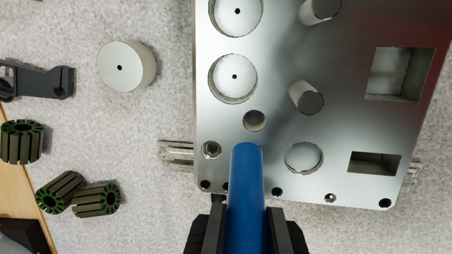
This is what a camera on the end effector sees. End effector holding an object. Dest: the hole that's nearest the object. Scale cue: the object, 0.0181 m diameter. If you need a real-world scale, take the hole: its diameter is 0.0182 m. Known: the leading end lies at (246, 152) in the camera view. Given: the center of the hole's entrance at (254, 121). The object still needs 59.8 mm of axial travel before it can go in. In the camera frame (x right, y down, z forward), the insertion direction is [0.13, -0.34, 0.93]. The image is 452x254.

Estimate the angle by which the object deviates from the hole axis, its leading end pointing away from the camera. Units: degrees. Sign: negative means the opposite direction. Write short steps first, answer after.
Leading end at (246, 152)
50 mm back along its center line: (245, 238)
If it were straight, that would be at (240, 208)
The difference has a component of 35.1 px farther from the camera
At about 1.94 px/mm, that's 35.1 / 1.94 = 18.1 mm
Its back end leans asin(18.1 / 50) = 21° that way, so its leading end points closer to the camera
=> -21
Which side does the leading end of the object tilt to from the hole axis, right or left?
left
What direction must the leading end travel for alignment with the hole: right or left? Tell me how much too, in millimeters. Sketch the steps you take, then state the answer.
Leading end at (246, 152), hole at (254, 121)
Gap along the axis ≈ 59.8 mm
Pushed straight in, it lands at (250, 120)
Its miss has a component of 4.0 px left
Scale that way ≈ 1.22 px/mm
Offset = 4.0 / 1.22 = 3.3 mm
=> right, 3.3 mm
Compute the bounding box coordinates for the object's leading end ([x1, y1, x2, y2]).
[231, 141, 262, 162]
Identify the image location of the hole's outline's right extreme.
(265, 121)
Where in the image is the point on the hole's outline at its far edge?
(253, 131)
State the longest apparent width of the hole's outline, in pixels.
23 px
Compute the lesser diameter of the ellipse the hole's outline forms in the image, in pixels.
21 px
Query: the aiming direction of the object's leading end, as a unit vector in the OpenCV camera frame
[0.08, -0.66, 0.75]
